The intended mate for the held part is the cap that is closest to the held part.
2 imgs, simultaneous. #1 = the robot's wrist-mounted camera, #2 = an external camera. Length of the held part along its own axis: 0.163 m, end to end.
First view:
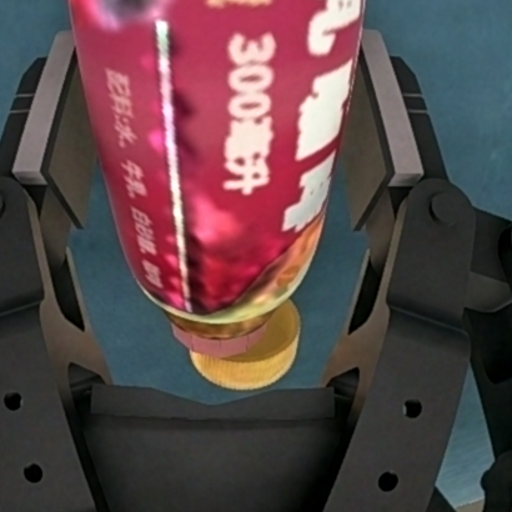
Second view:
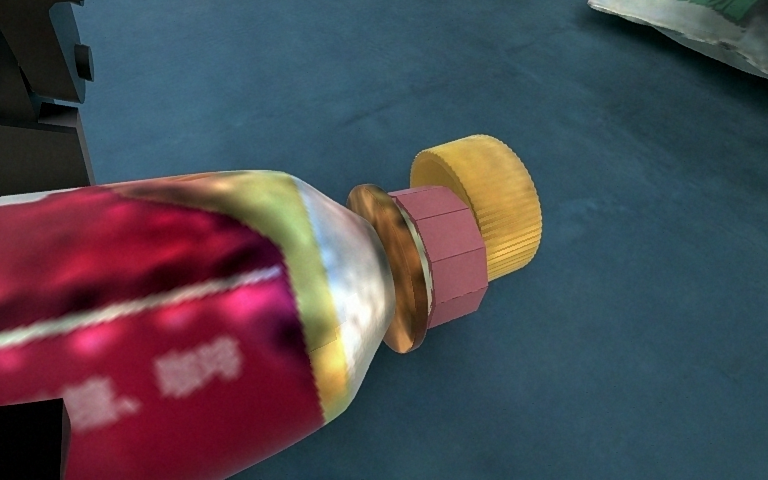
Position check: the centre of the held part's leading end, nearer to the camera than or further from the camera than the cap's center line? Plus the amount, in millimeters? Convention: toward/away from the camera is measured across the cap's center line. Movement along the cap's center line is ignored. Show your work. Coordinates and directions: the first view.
The first view: leading end at [219, 314], cap at [244, 318]
The second view: leading end at [442, 249], cap at [440, 222]
Let g be the gap along the axis, d the offset away from the first view's camera, and s the offset to the right in the first view
s ≈ -8.3 mm
In the first view it looks 1.0 mm out along the axis: 0.68 g + 0.73 d + 0.03 s = 1.0
In the second view it looks 1.7 mm out along the axis: 0.92 g + 0.35 d + 0.16 s = 1.7
Solving: g = 4.1 mm, d = -2.1 mm
So: nearer, 2.1 mm
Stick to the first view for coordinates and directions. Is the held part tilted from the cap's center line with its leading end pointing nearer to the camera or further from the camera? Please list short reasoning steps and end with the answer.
Leading end at [219, 314]
50 mm back along its center line: [218, 203]
If it were straight, that would be at [216, 181]
The difference has a component of 18.6 px nearer to the camera
At about 2.02 px/mm, that's 18.6 / 2.02 = 9.2 mm
Its tail end leans asin(9.2 / 50) = 11° that way, so its leading end points further from the camera
So: further
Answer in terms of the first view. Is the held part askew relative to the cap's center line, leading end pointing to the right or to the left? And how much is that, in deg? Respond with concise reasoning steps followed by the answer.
Leading end at [219, 314]
50 mm back along its center line: [218, 203]
If it were straight, that would be at [216, 181]
The difference has a component of 2.8 px to the right
At about 3.94 px/mm, that's 2.8 / 3.94 = 0.7 mm
Its tail end leans asin(0.7 / 50) = 1° that way, so its leading end points to the left
So: left, 1°
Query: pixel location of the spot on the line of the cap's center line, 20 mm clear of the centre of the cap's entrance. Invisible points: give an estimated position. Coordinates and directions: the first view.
[245, 274]
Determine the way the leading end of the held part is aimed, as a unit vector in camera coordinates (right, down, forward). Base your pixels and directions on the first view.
[0.03, 0.75, 0.66]
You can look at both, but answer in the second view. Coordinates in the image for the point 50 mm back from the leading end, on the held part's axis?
[220, 313]
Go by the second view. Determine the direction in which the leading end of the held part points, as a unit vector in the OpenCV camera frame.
[0.91, -0.23, 0.35]
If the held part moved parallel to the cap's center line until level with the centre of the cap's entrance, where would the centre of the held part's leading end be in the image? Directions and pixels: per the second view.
[457, 244]
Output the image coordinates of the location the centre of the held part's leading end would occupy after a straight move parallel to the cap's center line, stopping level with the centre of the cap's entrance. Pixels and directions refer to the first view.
[219, 322]
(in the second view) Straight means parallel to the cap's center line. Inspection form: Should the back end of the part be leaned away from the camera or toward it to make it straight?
The back end should be leaned 10° away from the camera.
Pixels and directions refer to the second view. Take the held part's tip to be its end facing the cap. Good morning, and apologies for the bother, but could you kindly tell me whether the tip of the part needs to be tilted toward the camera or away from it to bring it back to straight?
Toward
